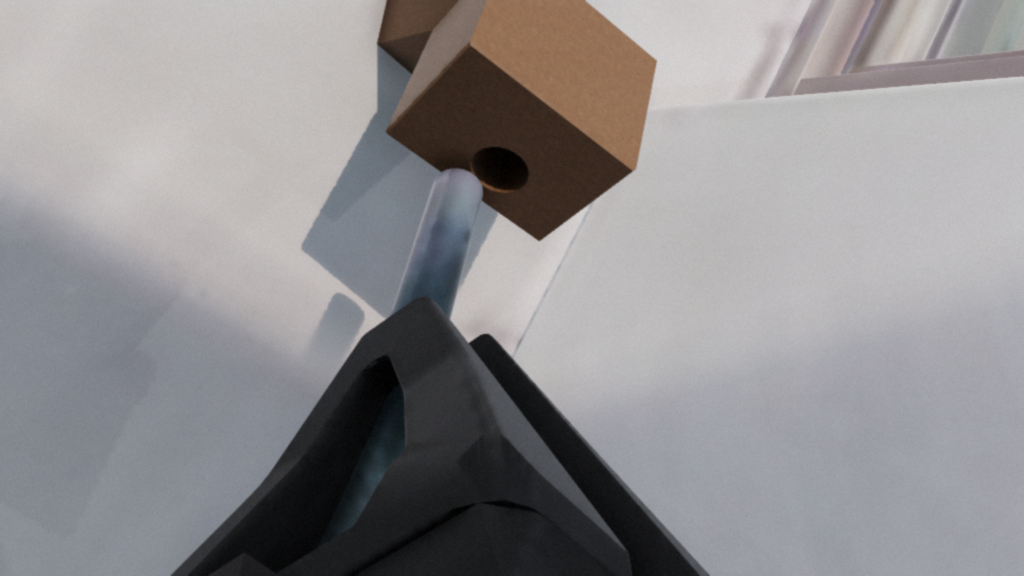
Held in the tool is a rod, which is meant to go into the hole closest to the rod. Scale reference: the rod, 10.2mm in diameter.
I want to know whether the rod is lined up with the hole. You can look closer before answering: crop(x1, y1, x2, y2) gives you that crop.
crop(360, 110, 580, 330)
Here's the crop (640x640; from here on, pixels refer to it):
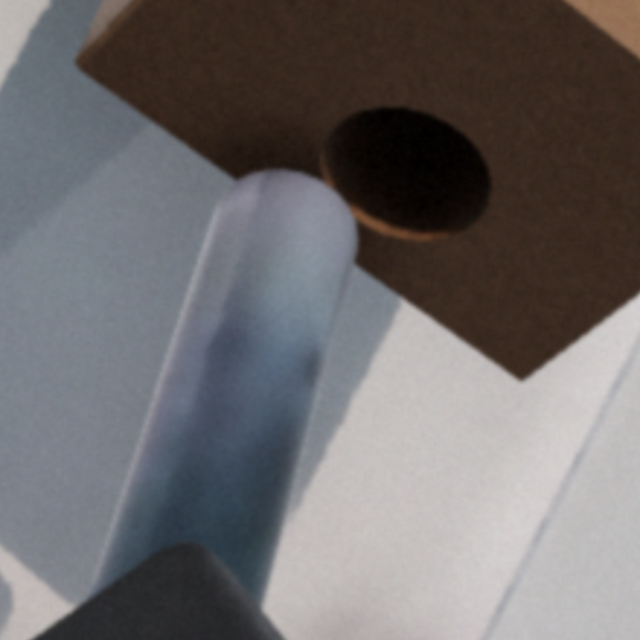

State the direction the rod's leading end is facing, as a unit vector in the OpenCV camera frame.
[0.14, -0.69, 0.71]

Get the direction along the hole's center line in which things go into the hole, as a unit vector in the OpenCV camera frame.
[0.21, -0.74, 0.64]

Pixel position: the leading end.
(289, 221)

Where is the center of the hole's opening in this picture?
(405, 175)

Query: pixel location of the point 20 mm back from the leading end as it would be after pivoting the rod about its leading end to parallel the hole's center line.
(213, 426)

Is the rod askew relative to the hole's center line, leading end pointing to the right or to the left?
left

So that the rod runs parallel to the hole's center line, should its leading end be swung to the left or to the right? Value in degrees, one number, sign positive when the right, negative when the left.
2

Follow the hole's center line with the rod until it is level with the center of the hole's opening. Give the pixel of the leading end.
(297, 199)

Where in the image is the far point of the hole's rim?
(383, 233)

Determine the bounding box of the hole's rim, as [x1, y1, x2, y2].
[320, 107, 491, 240]

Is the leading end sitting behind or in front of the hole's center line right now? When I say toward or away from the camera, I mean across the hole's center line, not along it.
behind

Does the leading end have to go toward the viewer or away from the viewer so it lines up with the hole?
toward

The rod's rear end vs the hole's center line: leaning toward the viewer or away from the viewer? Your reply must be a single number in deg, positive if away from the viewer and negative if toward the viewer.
-6

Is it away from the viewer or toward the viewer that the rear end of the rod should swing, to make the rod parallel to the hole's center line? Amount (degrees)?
away, 6 degrees

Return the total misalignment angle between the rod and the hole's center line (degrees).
6 degrees
